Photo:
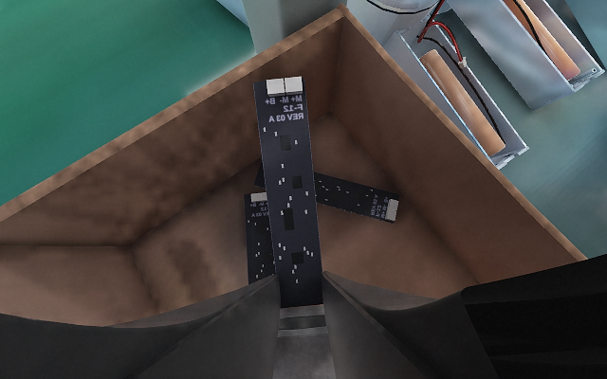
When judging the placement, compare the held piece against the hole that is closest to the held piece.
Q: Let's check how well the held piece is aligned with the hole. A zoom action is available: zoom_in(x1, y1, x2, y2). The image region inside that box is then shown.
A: zoom_in(130, 99, 410, 379)
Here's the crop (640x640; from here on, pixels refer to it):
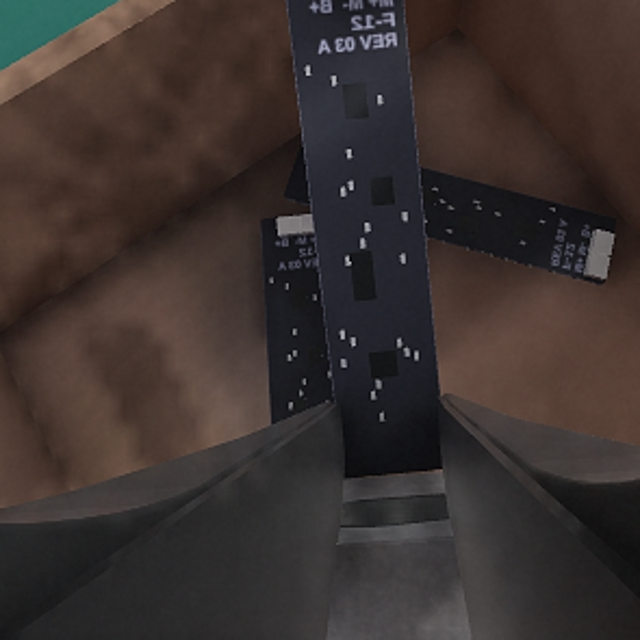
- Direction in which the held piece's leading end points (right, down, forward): [0.10, 0.99, 0.13]
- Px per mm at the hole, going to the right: 5.7
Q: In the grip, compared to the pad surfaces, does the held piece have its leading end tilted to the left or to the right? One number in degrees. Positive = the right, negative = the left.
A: +2
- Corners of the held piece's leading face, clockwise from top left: [344, 475], [446, 466], [447, 469], [343, 478]
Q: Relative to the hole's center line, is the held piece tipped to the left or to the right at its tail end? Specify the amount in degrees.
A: Left, 1°
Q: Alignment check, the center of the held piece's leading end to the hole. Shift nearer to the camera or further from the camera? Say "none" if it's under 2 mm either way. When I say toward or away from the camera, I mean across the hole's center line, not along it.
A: Nearer
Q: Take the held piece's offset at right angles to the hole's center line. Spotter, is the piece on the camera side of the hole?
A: No
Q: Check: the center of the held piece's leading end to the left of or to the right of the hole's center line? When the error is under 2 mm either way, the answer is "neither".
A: neither
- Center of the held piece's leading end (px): [395, 472]
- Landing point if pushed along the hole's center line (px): [396, 481]
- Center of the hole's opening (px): [400, 510]
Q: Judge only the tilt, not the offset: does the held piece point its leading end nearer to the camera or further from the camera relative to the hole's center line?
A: Further
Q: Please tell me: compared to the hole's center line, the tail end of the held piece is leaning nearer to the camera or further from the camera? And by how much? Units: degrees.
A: Nearer, 3°
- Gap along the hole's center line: 1.7 mm
